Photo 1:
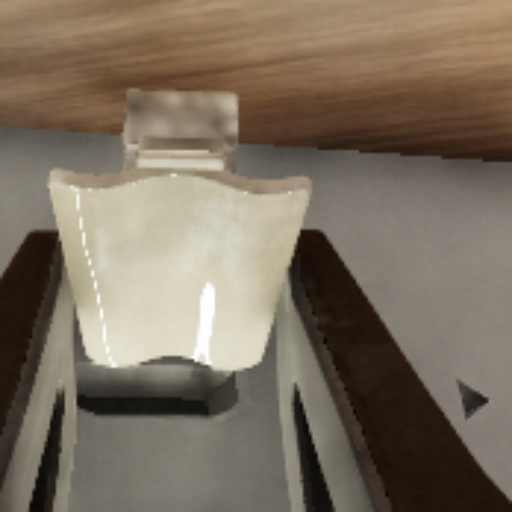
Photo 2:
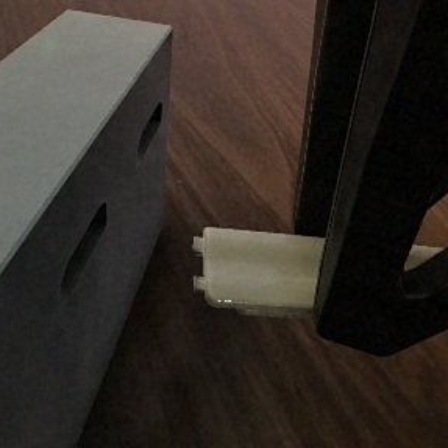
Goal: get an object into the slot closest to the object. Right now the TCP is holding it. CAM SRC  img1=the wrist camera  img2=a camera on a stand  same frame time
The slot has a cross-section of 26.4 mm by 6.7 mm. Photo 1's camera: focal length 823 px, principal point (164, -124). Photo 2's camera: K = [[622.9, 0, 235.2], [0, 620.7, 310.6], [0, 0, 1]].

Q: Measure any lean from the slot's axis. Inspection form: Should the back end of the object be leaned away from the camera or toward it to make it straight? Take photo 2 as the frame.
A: The back end should be leaned 8.4° toward the camera.
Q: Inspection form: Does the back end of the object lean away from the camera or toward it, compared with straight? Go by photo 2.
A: The back end leans 8.4° away from the camera.
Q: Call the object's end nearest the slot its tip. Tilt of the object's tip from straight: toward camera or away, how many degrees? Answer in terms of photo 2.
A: Toward, 8.4°
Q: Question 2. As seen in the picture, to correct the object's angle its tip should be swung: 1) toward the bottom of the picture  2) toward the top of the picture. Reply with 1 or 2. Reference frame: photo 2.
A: 2
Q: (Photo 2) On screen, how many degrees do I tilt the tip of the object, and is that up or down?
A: 4.5°, up
